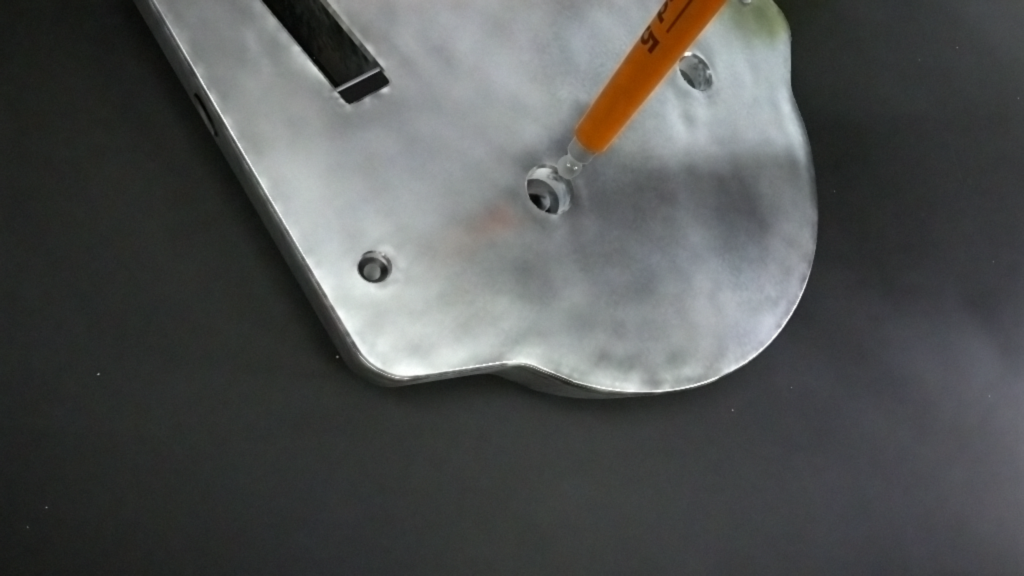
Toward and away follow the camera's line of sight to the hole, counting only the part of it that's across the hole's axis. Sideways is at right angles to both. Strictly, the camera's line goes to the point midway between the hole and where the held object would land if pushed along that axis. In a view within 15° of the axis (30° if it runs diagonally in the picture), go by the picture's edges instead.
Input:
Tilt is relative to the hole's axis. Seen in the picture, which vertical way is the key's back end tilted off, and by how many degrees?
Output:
Up, 8°
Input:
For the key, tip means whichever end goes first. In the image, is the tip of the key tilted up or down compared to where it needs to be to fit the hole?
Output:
down
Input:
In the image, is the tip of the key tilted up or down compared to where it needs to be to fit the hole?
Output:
down
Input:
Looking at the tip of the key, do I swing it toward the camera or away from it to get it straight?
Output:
Away
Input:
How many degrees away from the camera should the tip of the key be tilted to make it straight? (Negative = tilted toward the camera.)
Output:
9°
